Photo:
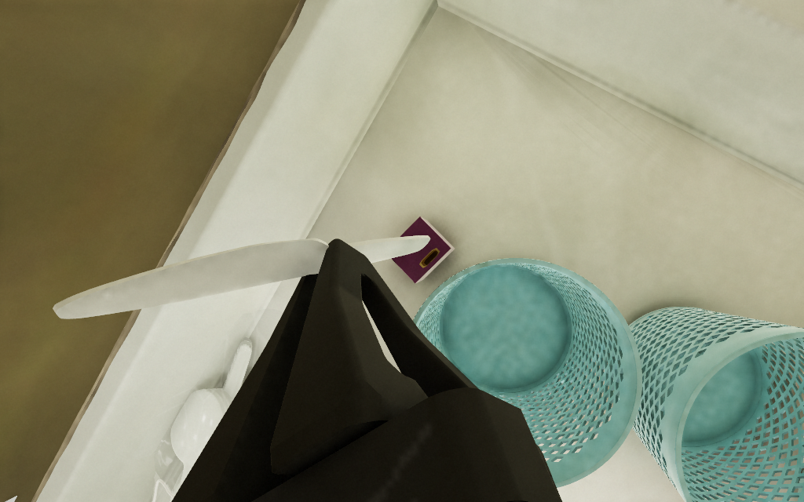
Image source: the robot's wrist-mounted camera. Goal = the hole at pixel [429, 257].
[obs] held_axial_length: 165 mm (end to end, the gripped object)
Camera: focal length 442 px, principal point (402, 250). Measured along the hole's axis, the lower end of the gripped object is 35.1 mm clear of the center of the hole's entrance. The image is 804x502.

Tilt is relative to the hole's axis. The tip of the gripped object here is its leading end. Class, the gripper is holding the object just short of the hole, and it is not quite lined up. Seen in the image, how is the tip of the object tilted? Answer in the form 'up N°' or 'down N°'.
up 4°

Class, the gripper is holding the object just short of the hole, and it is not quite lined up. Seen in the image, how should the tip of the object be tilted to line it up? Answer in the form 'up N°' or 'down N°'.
down 4°

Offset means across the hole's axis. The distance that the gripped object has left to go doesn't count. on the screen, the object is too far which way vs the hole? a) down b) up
b

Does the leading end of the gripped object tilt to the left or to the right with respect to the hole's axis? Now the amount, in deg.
Right, 13 degrees

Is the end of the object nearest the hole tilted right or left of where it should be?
right
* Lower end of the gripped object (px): (425, 243)
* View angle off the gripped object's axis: 21 degrees
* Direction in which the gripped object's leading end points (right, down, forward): [0.40, -0.07, 0.92]
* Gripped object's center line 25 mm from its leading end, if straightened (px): (417, 242)
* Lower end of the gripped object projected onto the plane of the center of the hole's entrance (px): (432, 244)
